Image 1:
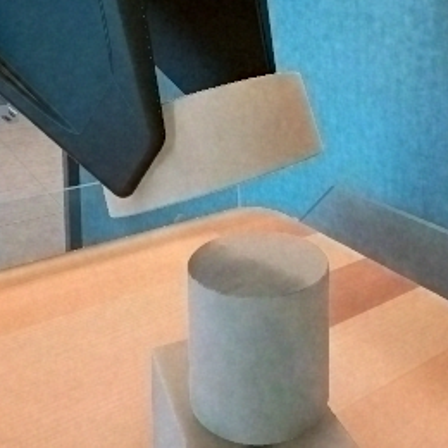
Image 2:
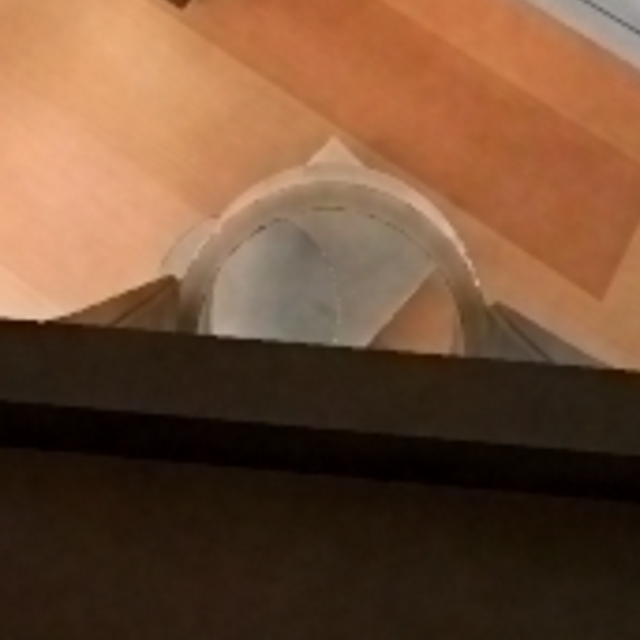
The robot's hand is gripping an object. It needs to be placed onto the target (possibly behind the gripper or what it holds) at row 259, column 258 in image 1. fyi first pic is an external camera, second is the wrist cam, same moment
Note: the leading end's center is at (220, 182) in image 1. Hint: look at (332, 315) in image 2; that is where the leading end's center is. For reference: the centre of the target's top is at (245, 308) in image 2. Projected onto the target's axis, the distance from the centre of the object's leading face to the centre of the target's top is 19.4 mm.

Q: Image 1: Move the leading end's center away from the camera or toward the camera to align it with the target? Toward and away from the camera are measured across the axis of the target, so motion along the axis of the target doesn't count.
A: Away
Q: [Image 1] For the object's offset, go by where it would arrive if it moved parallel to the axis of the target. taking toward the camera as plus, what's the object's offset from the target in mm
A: +9.2 mm
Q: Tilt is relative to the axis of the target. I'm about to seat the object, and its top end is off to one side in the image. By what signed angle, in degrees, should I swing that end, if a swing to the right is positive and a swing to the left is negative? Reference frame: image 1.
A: 16°
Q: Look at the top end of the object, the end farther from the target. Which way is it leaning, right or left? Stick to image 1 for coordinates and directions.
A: Left
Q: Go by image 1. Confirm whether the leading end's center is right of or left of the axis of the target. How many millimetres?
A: Left, 7.3 mm
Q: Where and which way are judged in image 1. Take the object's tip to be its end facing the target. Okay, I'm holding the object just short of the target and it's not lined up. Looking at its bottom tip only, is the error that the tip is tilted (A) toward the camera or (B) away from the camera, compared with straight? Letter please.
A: A
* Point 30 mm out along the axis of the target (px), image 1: (257, 114)
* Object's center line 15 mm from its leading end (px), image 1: (198, 104)
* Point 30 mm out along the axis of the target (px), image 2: (251, 283)
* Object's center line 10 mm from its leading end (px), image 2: (330, 337)
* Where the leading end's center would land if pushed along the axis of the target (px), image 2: (320, 328)
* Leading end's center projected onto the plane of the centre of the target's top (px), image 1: (221, 283)
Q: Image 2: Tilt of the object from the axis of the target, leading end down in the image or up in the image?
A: Up
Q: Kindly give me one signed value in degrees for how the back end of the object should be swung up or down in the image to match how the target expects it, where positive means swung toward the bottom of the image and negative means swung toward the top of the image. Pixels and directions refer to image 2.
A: -20°
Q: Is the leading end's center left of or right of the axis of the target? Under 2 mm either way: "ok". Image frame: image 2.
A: Right
